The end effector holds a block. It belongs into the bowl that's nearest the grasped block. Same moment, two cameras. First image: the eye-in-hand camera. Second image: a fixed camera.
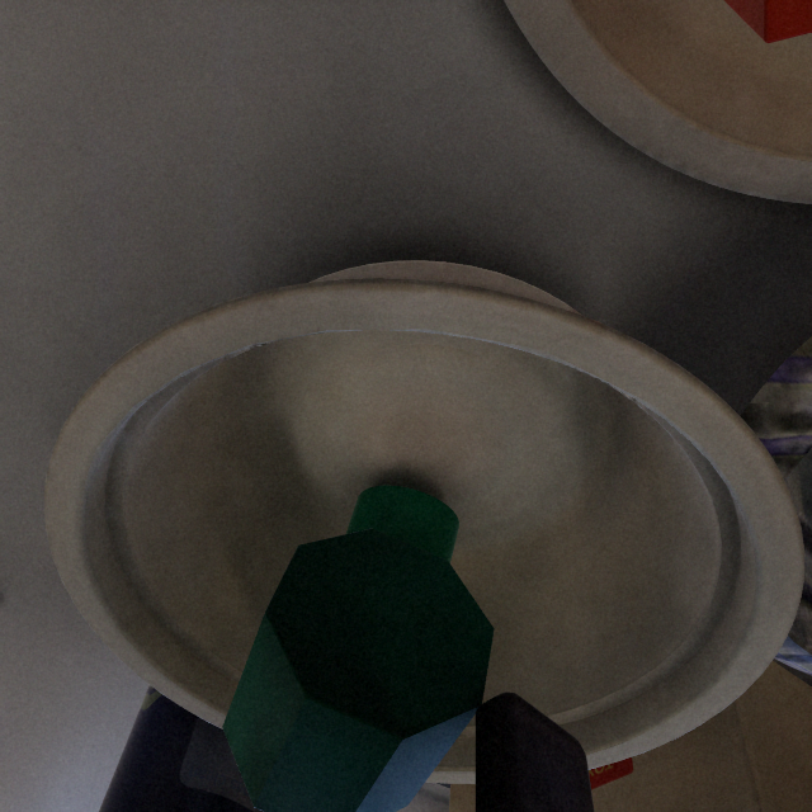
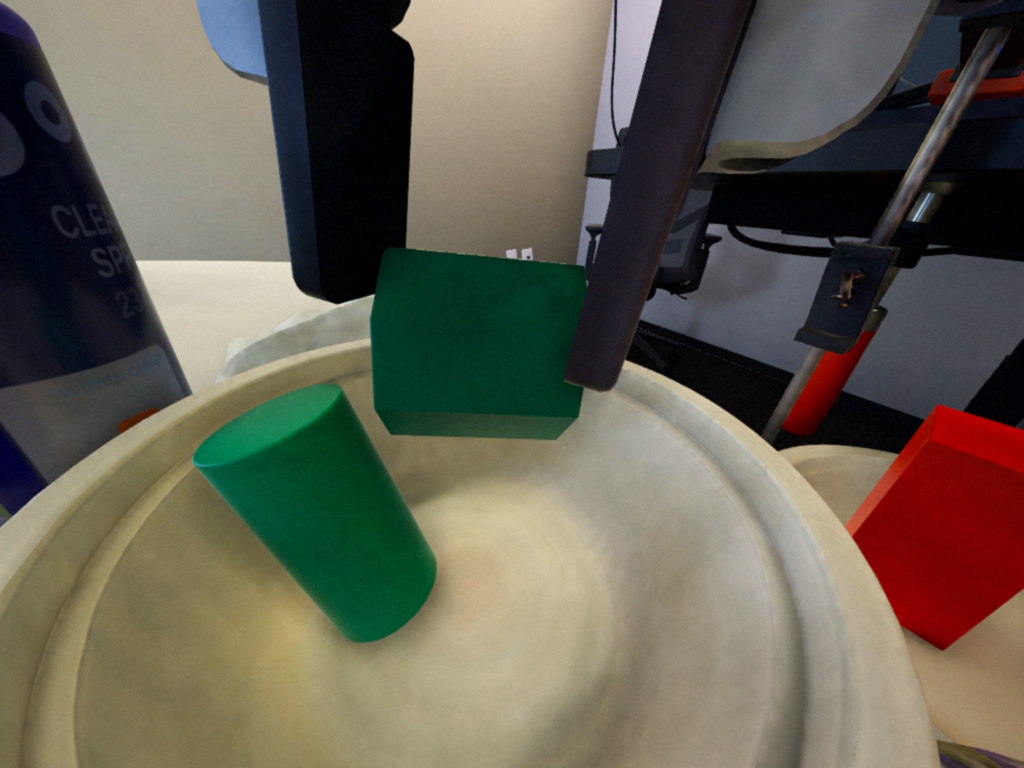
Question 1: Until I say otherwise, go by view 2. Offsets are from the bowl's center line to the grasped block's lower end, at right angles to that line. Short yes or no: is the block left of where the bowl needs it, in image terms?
No
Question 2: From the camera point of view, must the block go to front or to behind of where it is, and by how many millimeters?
To front, 6.4 mm
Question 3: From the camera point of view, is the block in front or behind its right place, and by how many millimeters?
Behind, 6.4 mm
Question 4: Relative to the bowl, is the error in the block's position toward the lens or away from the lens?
Away from the lens
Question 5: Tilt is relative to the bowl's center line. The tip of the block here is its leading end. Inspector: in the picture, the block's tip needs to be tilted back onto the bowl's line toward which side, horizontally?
Right
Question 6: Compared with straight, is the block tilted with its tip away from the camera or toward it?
It's tilted with its tip toward the camera.
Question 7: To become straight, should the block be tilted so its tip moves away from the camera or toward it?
It should be tilted so its tip moves away from the camera.
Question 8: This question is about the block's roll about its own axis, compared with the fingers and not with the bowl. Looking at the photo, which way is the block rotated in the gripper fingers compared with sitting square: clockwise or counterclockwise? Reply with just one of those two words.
counterclockwise
